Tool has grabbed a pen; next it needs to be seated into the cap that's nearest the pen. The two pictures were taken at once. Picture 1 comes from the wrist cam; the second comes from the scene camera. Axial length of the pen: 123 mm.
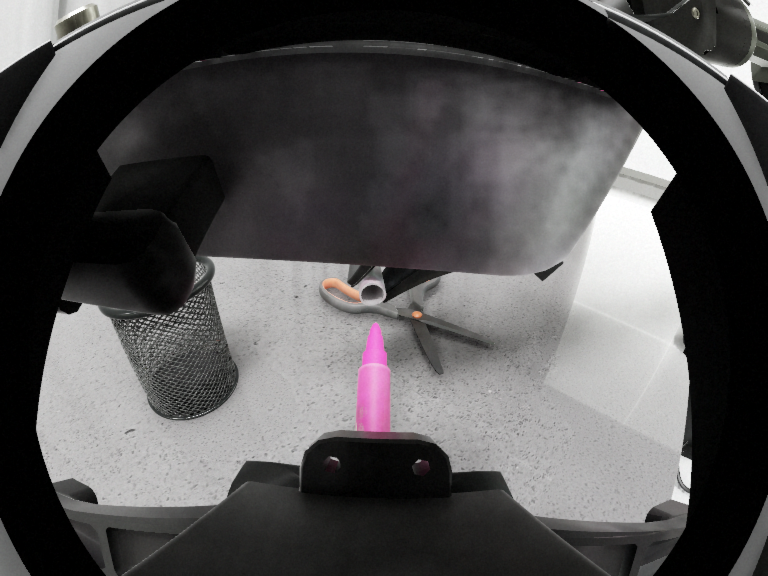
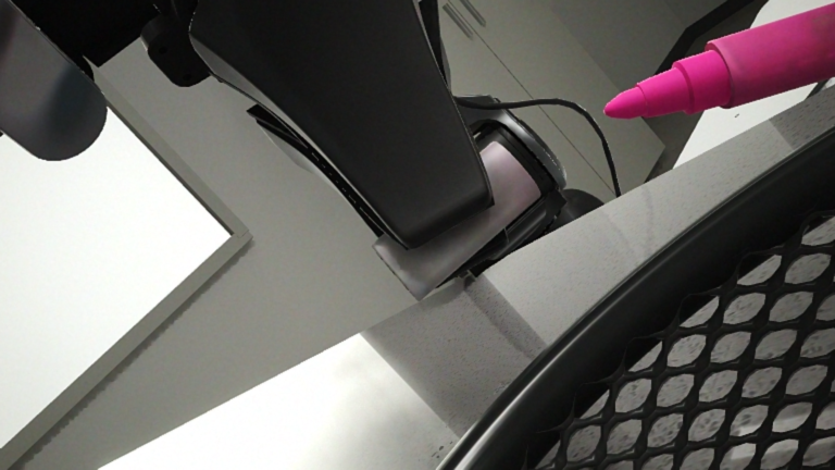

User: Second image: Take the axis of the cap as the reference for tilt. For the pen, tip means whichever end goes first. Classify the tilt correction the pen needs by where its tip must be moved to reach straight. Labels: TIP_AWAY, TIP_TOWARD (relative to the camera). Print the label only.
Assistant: TIP_TOWARD
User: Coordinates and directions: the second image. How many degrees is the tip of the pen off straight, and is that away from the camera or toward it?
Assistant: 2°, away from the camera
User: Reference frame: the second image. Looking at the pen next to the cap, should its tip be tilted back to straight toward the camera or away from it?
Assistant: Its tip should be tilted back toward the camera.
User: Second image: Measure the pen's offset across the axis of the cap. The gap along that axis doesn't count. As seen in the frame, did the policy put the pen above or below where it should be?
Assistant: Below
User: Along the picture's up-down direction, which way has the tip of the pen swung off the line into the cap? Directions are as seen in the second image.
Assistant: Upward
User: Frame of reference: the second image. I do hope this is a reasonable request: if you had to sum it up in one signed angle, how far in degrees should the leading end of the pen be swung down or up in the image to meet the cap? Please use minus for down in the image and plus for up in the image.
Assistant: -24°
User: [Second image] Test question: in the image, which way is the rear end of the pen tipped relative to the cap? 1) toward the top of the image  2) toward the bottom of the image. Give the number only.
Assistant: 2
